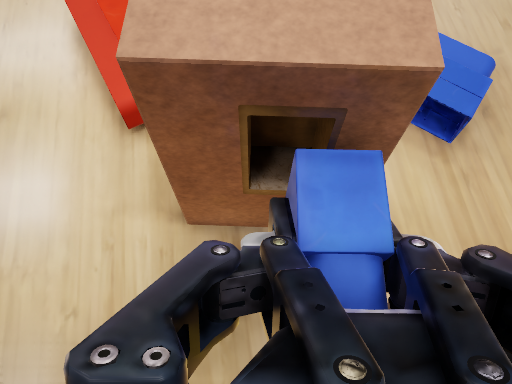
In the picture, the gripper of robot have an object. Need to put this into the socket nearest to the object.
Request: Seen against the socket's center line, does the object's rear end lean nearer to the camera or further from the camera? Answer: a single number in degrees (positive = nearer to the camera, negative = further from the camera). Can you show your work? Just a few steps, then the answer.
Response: Leading end at (324, 185)
30 mm back along its center line: (328, 254)
If it were straight, that would be at (326, 253)
The difference has a component of 0.4 px further from the camera
At about 0.7 px/mm, that's 0.4 / 0.7 = 0.6 mm
Its rear end leans asin(0.6 / 30) = 1° that way, so its leading end points nearer to the camera
So: -1
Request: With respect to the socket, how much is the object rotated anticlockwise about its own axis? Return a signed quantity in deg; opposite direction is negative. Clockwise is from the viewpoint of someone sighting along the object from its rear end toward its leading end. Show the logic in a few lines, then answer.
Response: Across its leading end, its midline runs from (287, 184) to (360, 186)
Matched to the socket, that would run from (287, 185) to (360, 186)
So it's rolled about 1° clockwise
So: -1
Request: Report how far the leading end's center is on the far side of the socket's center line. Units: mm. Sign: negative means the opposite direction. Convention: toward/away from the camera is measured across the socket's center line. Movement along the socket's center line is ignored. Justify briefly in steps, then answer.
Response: Leading end at (324, 185), socket at (285, 159)
Gap along the axis ≈ 11.2 mm
Pushed straight in, it lands at (323, 162)
Its miss has a component of 4.1 px further from the camera
Scale that way ≈ 1.11 px/mm
Offset = 4.1 / 1.11 = 3.7 mm
So: 3.7
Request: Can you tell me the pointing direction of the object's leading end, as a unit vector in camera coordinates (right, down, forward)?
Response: [0.01, -0.92, 0.40]
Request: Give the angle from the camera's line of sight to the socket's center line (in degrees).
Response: 61
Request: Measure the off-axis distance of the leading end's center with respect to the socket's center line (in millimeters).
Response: 16.9
